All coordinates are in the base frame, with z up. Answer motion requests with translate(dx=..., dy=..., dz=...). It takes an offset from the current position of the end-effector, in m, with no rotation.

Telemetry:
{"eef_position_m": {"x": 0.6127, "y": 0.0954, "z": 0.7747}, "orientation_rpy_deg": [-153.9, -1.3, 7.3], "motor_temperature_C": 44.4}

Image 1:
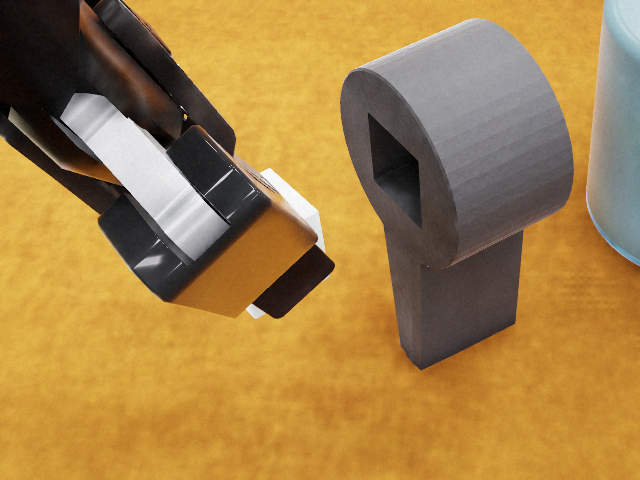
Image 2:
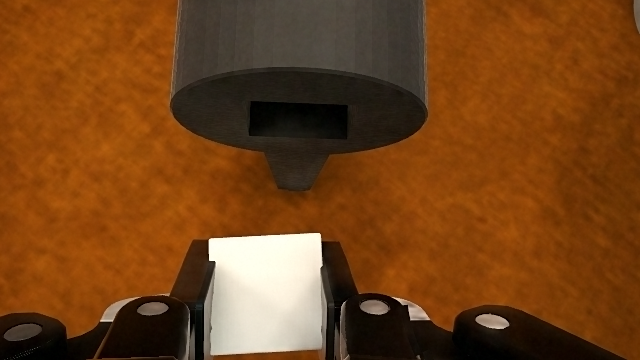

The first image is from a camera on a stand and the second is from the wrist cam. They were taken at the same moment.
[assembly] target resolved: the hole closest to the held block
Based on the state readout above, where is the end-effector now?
{"x": 0.6127, "y": 0.0954, "z": 0.7747}

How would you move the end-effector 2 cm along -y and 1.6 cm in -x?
translate(dx=-0.0160, dy=-0.0200, dz=0.0000)
